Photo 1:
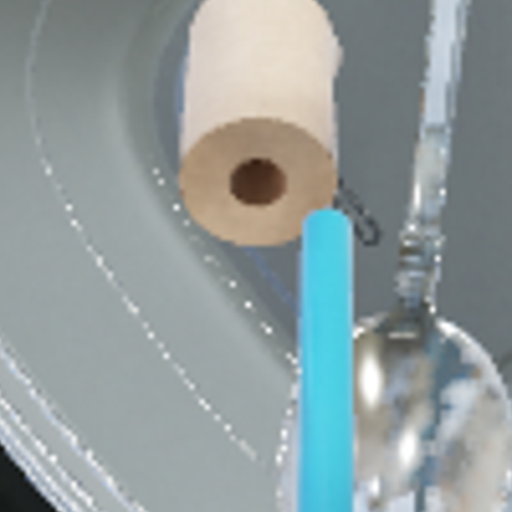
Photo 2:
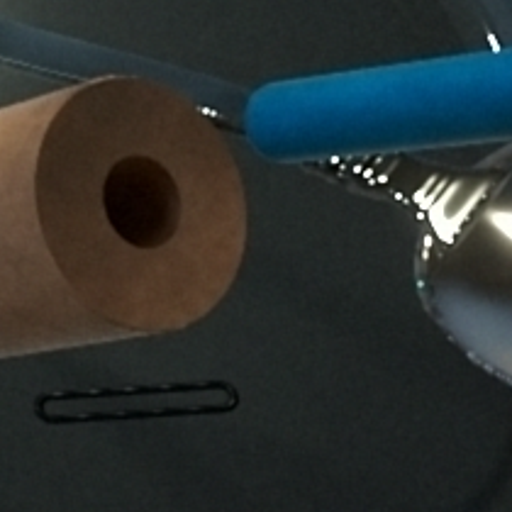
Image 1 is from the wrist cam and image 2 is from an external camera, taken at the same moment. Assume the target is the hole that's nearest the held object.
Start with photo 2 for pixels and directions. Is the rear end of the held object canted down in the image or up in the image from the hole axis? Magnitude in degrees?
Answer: Down, 5°

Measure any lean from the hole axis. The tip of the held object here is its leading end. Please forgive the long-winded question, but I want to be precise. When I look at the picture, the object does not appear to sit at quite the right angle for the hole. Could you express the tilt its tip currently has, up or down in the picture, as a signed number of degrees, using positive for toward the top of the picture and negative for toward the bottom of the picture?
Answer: +5°

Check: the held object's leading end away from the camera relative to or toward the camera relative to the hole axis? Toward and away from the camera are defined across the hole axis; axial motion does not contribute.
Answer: Away

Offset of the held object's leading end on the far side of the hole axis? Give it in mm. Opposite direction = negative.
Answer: 9

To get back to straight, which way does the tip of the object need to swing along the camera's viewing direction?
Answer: Away from the camera

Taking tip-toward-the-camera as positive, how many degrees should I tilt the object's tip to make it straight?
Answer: -2 degrees
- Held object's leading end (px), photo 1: [326, 224]
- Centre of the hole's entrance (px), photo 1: [257, 183]
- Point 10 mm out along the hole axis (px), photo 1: [257, 221]
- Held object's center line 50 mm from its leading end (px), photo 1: [325, 485]
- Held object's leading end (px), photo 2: [270, 124]
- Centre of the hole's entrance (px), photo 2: [142, 201]
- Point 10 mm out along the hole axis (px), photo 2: [215, 184]
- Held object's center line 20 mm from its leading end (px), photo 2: [448, 101]
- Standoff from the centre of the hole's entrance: 8 mm
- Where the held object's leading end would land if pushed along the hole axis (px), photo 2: [210, 140]
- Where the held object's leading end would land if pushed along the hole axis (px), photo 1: [325, 193]
